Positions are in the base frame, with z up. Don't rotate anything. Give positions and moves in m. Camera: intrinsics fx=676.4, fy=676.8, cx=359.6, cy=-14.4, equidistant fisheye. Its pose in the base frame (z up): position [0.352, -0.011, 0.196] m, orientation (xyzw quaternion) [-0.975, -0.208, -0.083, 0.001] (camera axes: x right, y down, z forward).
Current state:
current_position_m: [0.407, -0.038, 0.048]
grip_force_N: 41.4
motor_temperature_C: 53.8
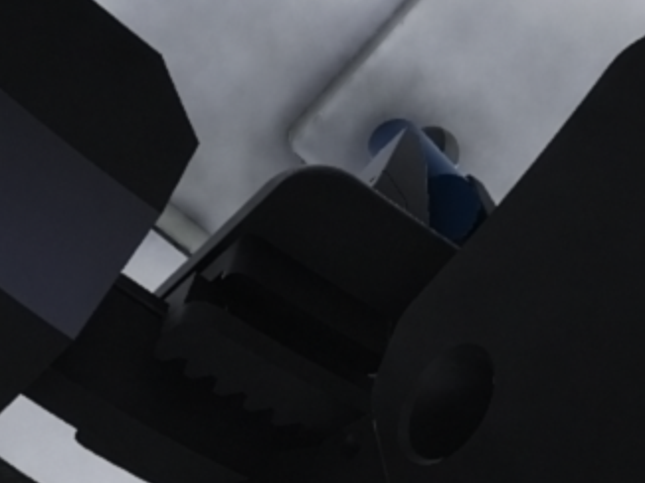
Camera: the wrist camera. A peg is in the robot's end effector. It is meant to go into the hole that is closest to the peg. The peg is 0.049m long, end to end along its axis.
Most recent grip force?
41.4 N

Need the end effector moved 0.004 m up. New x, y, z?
[0.407, -0.038, 0.052]
